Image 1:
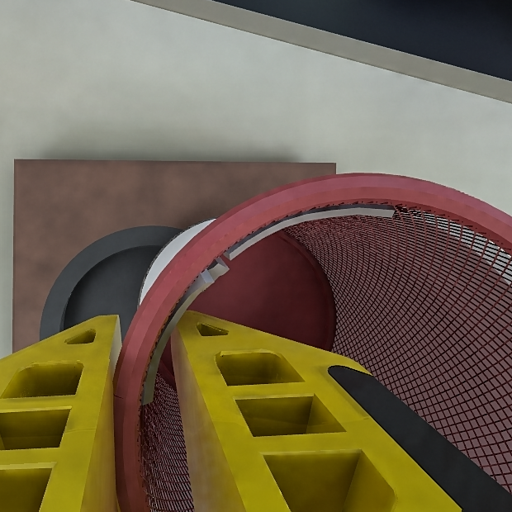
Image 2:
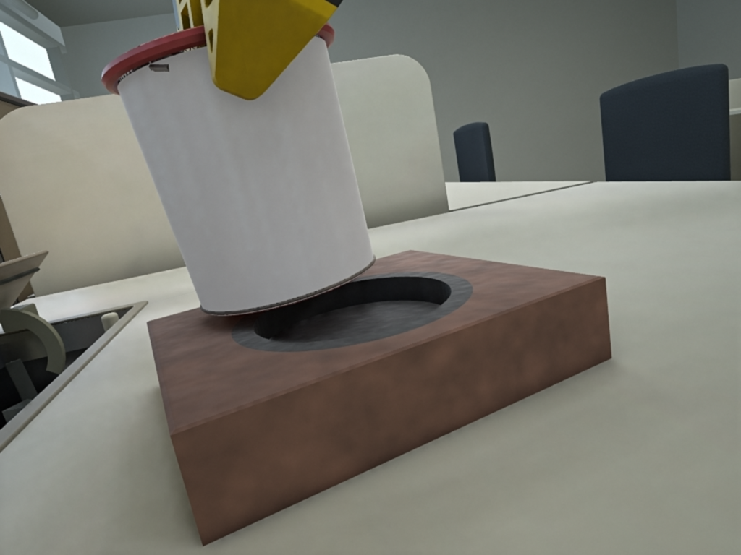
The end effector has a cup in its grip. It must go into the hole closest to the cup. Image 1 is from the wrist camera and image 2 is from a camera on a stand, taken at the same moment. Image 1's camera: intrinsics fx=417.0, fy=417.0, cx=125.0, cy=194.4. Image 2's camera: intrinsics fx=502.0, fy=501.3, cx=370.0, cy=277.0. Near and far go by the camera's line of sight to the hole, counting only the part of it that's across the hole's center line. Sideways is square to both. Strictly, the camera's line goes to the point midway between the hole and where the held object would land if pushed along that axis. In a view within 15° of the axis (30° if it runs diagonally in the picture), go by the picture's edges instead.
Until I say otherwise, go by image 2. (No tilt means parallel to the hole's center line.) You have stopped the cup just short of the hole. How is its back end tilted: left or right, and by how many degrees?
Left, 4°
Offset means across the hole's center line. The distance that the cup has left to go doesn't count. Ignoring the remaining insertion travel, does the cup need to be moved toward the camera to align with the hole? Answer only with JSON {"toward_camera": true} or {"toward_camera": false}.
{"toward_camera": true}
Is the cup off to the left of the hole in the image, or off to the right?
It's off to the left.
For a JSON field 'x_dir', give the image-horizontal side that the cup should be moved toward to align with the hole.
right
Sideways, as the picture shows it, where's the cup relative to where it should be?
Too far left
